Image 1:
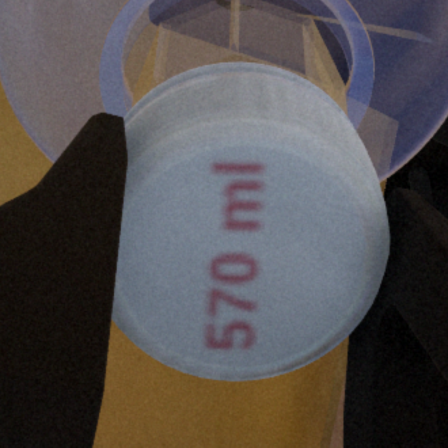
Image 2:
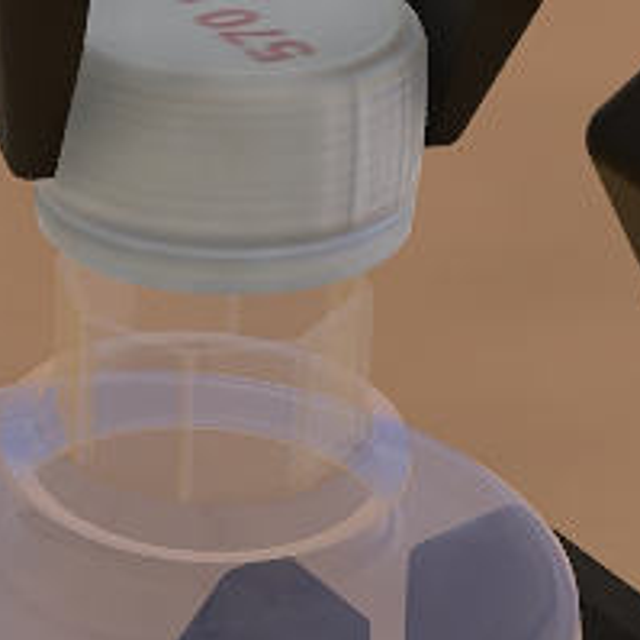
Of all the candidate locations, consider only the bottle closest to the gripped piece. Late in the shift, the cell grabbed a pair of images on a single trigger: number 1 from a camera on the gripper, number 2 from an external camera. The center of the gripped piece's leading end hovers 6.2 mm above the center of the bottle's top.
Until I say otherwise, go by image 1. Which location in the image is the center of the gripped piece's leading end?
[234, 182]
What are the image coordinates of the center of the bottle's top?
[237, 143]
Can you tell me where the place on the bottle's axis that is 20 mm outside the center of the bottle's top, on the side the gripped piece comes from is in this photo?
[236, 236]
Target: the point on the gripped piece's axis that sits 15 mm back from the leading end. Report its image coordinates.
[240, 243]
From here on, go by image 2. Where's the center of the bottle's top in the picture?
[213, 273]
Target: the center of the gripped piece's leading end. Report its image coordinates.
[224, 220]
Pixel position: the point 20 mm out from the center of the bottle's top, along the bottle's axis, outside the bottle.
[221, 65]
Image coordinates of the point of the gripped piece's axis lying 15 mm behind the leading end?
[227, 53]
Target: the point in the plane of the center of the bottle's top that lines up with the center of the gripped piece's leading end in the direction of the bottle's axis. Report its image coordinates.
[222, 284]
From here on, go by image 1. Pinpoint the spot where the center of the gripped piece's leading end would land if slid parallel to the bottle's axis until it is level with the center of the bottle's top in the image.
[235, 155]
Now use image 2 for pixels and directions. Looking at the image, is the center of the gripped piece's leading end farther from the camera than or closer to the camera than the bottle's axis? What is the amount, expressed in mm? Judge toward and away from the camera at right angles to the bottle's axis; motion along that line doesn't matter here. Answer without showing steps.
Closer, 1.6 mm
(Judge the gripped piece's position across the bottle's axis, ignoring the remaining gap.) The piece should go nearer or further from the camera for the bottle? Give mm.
Further, 1.6 mm.
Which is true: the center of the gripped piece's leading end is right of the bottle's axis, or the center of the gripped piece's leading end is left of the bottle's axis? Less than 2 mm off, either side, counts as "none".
none
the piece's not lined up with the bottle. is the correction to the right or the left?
to the left
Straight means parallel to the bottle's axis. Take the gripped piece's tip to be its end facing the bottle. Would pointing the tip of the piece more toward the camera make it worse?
Yes
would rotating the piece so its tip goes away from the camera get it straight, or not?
yes
